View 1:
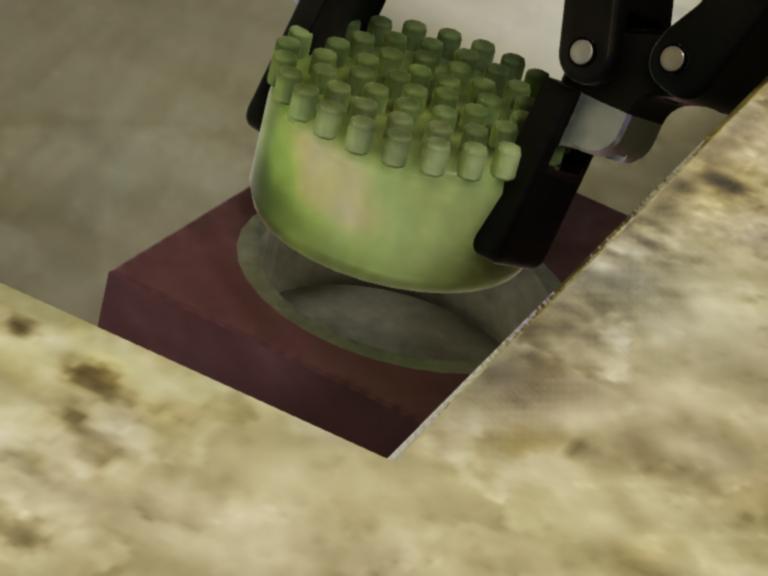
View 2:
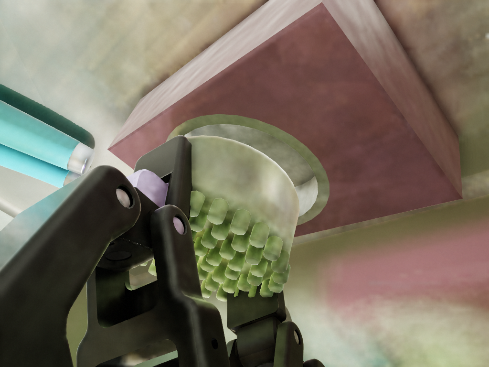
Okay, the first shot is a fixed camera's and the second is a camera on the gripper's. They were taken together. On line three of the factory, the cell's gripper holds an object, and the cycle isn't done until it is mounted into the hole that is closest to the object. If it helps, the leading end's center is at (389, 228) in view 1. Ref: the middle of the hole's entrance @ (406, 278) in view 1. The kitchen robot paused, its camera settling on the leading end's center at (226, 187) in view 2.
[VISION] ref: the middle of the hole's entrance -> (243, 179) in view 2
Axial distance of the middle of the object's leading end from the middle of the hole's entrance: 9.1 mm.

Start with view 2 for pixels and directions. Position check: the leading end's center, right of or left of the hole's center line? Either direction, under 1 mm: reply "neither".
left
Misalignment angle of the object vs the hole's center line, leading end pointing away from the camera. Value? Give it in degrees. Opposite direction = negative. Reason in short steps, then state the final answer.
If it were straight, the object would be seen about 55° from end-on
It's seen about 54° from end-on
Its back end leans 55 - 54 = 1° closer to the camera, so its leading end points farther from the camera
Answer: +1
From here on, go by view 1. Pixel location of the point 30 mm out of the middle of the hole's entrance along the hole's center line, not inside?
(440, 153)
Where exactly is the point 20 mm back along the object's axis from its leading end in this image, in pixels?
(410, 143)
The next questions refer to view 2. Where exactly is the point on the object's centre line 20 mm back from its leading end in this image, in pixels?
(211, 227)
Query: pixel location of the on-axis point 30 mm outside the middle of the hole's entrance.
(222, 239)
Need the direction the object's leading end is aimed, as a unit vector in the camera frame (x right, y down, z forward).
[0.26, -0.74, 0.61]
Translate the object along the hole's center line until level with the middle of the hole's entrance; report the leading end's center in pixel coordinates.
(233, 170)
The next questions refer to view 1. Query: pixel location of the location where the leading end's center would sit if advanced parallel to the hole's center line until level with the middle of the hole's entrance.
(379, 266)
